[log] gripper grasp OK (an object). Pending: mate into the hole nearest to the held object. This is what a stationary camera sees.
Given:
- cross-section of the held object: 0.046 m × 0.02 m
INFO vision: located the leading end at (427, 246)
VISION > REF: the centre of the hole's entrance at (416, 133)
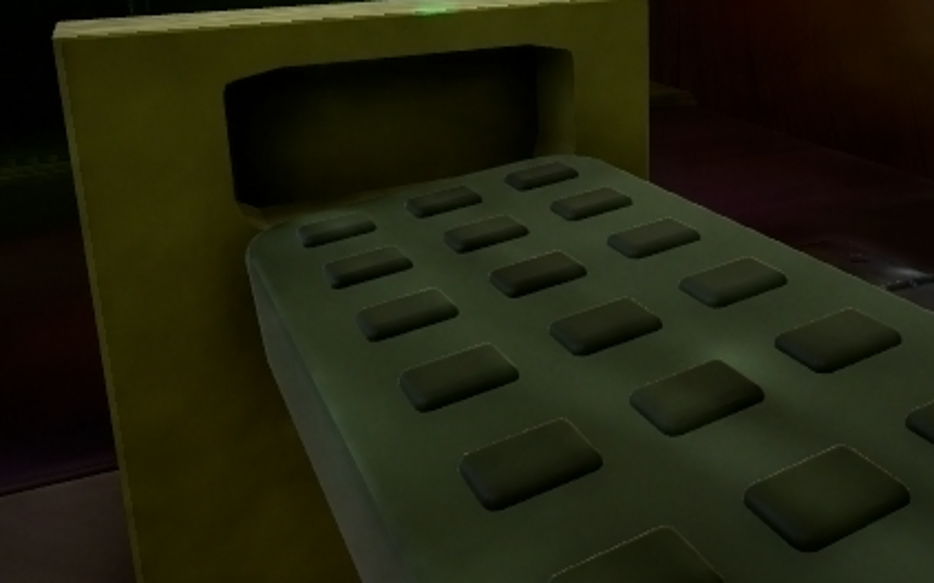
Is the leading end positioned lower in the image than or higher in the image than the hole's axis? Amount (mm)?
15 mm lower
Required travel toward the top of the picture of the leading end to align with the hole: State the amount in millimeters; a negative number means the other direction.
15
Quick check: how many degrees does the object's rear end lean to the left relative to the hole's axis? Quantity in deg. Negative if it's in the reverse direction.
0
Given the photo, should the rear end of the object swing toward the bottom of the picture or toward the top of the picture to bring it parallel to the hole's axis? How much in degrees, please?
1 degree up
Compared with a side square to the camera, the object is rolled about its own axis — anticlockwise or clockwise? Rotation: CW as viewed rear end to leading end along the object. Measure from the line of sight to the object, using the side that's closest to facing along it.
clockwise
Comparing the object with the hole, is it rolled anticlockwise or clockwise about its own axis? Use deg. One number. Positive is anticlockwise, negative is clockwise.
5
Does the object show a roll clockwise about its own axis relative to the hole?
no
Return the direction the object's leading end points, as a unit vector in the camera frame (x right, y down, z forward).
[-0.45, -0.21, 0.87]
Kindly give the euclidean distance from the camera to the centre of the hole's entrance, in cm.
12.3 cm
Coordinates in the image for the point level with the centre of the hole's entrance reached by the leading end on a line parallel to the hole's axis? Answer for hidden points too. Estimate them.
(419, 239)
